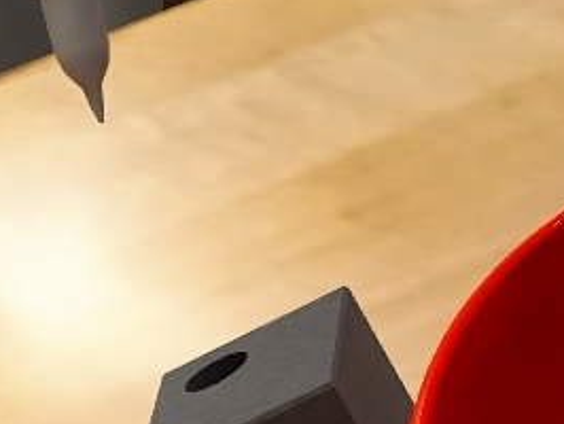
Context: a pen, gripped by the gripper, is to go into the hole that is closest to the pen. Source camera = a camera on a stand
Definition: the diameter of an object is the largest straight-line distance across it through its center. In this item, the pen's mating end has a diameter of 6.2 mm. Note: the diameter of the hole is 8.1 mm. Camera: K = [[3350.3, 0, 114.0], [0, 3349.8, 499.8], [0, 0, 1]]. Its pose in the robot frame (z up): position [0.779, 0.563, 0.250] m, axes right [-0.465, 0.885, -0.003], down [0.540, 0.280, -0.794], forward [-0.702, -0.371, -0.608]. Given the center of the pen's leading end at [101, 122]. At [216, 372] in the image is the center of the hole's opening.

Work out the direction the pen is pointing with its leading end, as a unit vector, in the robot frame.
[0.39, 0.49, -0.78]

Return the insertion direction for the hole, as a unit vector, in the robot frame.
[0.00, 0.55, -0.83]

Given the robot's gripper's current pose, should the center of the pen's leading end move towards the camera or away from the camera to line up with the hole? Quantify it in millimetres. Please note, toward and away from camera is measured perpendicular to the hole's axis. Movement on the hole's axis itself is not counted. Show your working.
Leading end at [101, 122], hole at [216, 372]
Gap along the axis ≈ 31.7 mm
Pushed straight in, it lands at [244, 368]
Its miss has a component of 11.8 px towards the camera
Scale that way ≈ 2.59 px/mm
Offset = 11.8 / 2.59 = 4.6 mm
Final answer: away, 4.6 mm

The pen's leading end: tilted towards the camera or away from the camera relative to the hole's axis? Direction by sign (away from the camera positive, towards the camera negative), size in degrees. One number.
-17

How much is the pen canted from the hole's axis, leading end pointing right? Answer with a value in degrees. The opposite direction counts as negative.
-15

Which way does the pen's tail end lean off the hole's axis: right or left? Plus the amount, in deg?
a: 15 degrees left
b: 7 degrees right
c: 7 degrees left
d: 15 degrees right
d
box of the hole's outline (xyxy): [184, 351, 248, 392]
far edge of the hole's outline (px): [210, 363]
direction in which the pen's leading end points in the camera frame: [0.26, 0.97, 0.02]
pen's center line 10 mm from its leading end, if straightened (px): [54, 42]
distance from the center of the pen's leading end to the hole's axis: 5.4 mm
